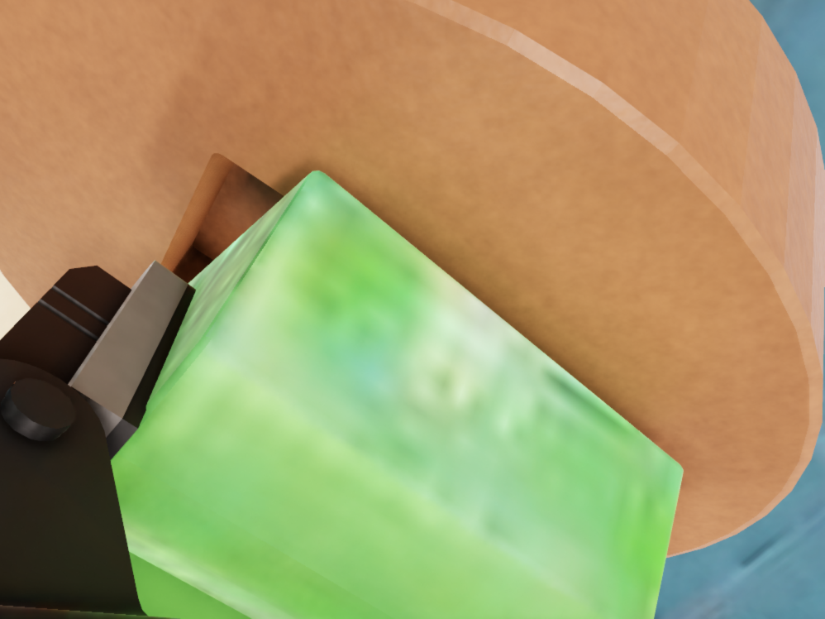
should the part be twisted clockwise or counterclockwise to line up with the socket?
counterclockwise
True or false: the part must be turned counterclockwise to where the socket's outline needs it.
True
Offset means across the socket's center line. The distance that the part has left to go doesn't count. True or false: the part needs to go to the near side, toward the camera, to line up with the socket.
False
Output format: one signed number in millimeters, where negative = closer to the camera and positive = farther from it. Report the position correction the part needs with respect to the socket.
10.1
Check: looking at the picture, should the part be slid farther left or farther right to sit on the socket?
Farther left
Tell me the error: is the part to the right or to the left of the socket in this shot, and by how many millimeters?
To the right, 8.4 millimeters
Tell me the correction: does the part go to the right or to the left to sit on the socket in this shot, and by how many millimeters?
To the left, 8.4 millimeters
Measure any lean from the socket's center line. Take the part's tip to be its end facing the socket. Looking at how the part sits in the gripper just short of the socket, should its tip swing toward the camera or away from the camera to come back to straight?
Its tip should swing 4° away from the camera.
